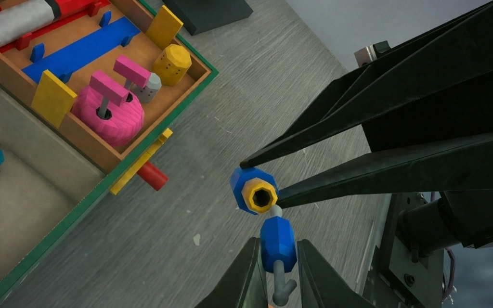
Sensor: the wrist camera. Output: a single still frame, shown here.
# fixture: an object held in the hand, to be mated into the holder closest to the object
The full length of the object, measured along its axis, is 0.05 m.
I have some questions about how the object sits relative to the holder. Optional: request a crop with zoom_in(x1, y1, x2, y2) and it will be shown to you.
zoom_in(210, 180, 310, 280)
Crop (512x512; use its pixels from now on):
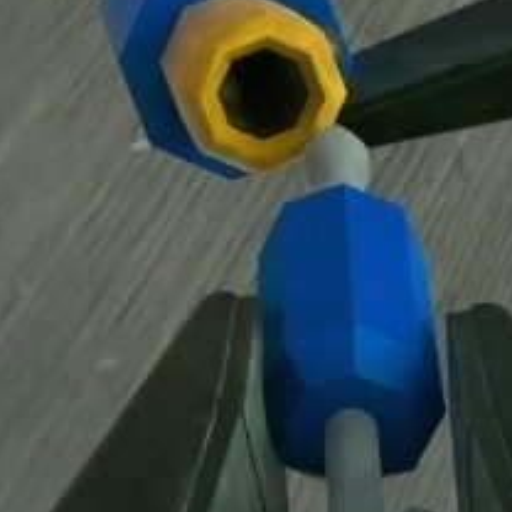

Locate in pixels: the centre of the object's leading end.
(333, 134)

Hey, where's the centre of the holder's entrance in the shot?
(265, 95)

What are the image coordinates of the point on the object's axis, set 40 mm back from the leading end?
(354, 491)

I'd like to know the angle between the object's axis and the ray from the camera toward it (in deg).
25°

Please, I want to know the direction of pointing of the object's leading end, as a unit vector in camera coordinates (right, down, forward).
[0.05, -0.28, 0.96]

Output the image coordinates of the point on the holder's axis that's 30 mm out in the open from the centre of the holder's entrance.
(328, 194)

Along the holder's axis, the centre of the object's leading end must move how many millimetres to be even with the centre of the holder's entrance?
Can't tell exactly from nearly end-on: about 0 to 8 mm. A look from the side would settle it.

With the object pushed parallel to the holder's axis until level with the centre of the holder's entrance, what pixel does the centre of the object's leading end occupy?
(330, 131)

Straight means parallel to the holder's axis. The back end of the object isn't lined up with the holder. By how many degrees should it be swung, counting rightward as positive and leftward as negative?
+7°

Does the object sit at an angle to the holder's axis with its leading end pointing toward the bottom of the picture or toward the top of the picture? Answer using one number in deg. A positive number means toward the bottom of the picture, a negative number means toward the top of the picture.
-14

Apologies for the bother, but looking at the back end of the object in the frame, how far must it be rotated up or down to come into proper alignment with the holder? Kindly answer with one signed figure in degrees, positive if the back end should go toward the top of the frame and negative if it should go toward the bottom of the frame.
+14°

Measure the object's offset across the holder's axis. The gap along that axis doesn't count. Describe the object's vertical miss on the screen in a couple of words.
Too far down

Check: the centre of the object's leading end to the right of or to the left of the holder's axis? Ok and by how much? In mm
right, 4 mm

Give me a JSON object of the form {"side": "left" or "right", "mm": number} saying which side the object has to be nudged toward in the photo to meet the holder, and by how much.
{"side": "left", "mm": 4}
